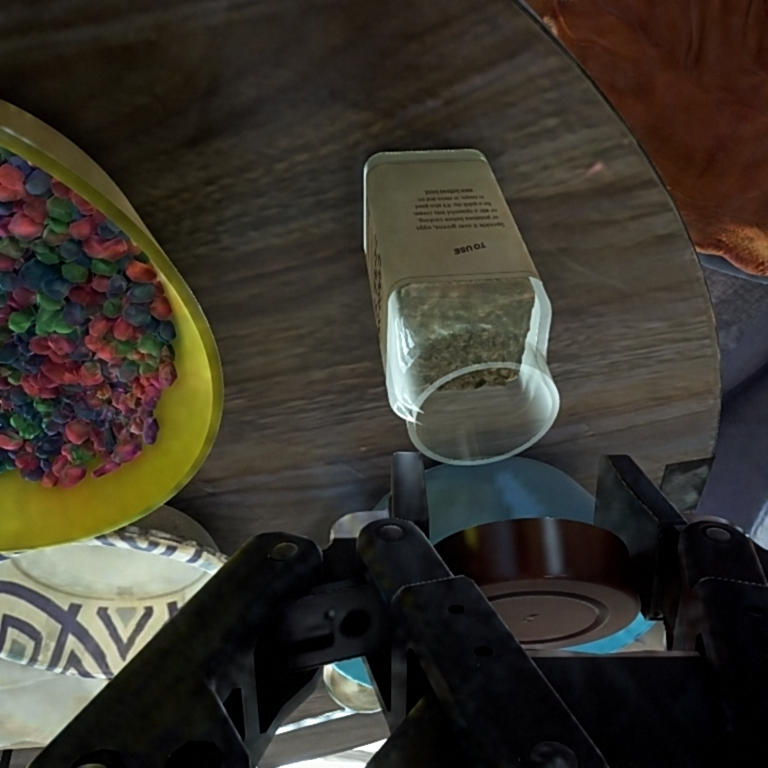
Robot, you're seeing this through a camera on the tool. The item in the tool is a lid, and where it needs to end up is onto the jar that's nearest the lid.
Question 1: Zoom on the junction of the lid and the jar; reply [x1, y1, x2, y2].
[340, 290, 710, 660]
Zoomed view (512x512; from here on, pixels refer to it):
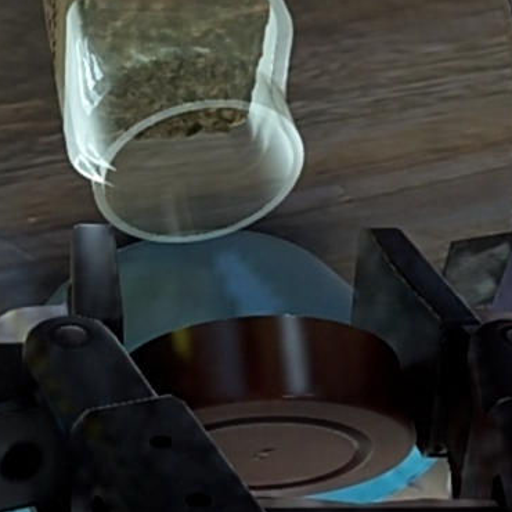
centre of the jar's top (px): [198, 176]
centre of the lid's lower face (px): [253, 378]
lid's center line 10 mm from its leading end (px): [260, 441]
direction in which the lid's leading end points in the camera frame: [0.01, -0.79, 0.62]
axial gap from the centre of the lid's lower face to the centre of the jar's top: 38 mm
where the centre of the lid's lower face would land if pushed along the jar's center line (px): [202, 197]

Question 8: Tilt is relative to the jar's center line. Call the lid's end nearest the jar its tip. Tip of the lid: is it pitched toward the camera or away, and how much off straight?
Toward, 4.2°

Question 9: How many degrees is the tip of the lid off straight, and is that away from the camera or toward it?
4.2°, toward the camera

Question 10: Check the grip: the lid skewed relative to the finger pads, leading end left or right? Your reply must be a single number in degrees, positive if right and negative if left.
0.5

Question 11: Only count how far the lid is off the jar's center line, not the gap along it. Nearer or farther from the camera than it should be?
farther

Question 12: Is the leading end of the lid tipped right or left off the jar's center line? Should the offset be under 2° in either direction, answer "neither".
right
